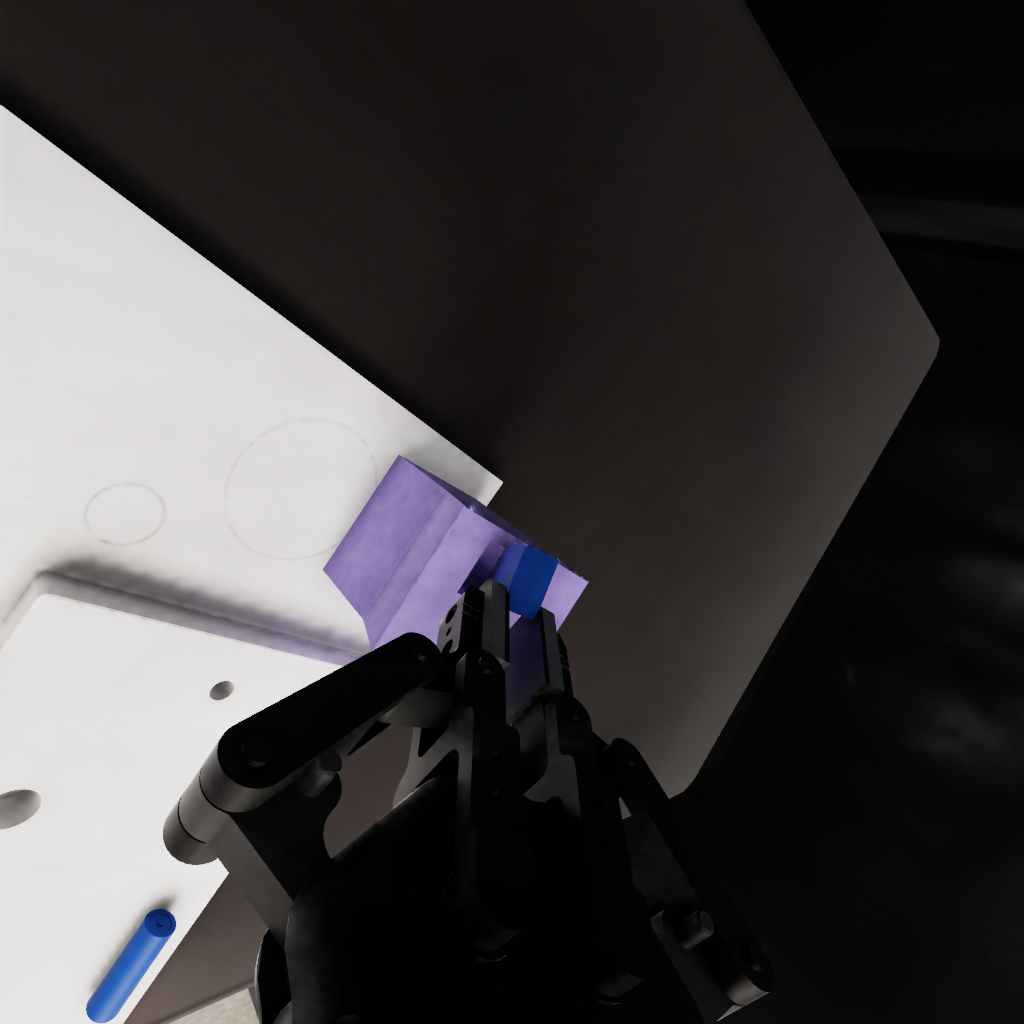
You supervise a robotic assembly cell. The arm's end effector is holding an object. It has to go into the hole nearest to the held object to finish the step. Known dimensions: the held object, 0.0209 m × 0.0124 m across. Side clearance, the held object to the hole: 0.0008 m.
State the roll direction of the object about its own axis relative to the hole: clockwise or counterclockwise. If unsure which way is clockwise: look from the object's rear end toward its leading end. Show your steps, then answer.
Across its leading end, its midline runs from (496, 595) to (514, 552)
Matched to the hole, that would run from (493, 594) to (516, 553)
So it's rolled about 7° counterclockwise
Answer: Counterclockwise
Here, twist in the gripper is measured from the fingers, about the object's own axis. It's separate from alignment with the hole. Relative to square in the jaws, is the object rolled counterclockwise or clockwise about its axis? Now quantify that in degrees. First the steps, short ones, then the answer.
Across its leading end, its midline runs from (496, 595) to (514, 552)
Square in the fingers, that would run from (493, 594) to (516, 553)
So it's rolled about 7° counterclockwise
Answer: 7° counterclockwise
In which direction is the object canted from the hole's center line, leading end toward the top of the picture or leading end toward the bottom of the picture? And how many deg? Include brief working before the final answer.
Leading end at (505, 574)
20 mm back along its center line: (524, 581)
If it were straight, that would be at (525, 593)
The difference has a component of 12.4 px toward the top of the picture
At about 2.89 px/mm, that's 12.4 / 2.89 = 4.3 mm
Its rear end leans asin(4.3 / 20) = 12° that way, so its leading end points toward the bottom of the picture
Answer: 12° down
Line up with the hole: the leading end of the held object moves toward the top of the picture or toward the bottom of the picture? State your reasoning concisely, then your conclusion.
Leading end at (505, 574), hole at (489, 574)
Gap along the axis ≈ 4.9 mm
Pushed straight in, it lands at (500, 569)
Its miss has a component of 3.6 px toward the top of the picture
Scale that way ≈ 2.61 px/mm
Offset = 3.6 / 2.61 = 1.4 mm
Answer: Down
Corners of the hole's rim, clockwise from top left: (491, 539), (520, 557), (488, 609), (457, 592)
